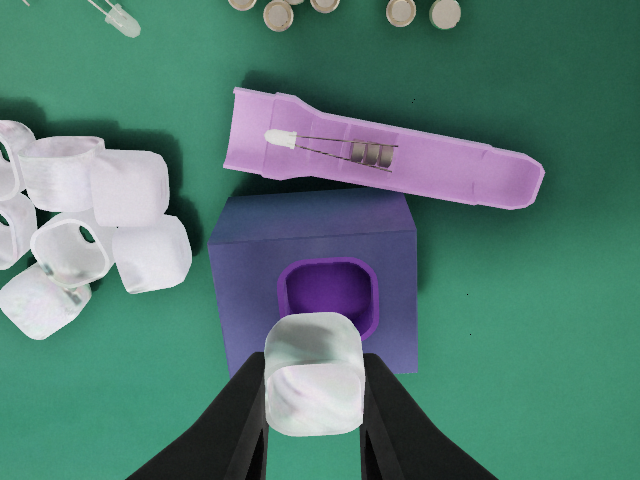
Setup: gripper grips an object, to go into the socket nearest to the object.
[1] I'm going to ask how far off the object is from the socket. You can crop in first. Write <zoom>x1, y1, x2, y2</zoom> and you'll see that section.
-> <zoom>150, 150, 460, 460</zoom>
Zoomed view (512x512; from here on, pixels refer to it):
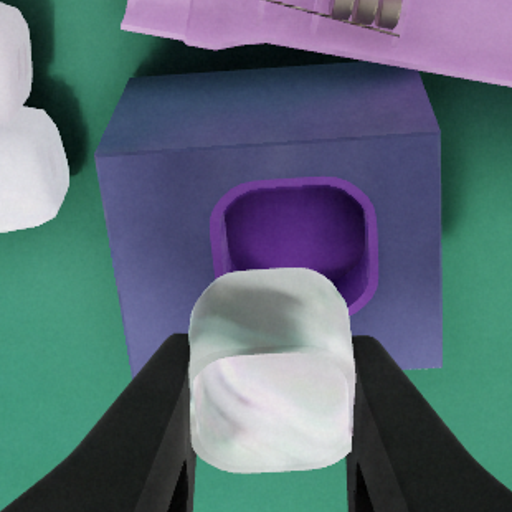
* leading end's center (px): (272,316)
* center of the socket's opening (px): (295,252)
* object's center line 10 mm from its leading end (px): (271,371)
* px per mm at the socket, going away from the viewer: 5.6
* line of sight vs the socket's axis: 29.9 degrees
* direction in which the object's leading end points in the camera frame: [0.00, -0.51, 0.86]
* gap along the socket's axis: 25.8 mm
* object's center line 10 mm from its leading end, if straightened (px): (270,363)
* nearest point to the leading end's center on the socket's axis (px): (295,352)
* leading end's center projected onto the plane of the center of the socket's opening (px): (275,221)
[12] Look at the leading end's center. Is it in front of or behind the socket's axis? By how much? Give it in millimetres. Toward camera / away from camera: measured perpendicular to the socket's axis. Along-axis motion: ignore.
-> 5.5 mm in front
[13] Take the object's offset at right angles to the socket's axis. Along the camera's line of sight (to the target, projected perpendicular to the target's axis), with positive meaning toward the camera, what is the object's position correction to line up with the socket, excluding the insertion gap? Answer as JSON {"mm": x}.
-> {"mm": -5.5}
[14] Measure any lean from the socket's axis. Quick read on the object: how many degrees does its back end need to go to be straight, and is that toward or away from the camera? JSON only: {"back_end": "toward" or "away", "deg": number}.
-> {"back_end": "toward", "deg": 6.9}
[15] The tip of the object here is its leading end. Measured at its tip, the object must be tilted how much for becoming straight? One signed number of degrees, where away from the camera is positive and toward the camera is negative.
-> +6.9°
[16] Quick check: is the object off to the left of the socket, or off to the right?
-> It's off to the left.
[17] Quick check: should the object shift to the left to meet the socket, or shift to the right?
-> It should shift to the right.
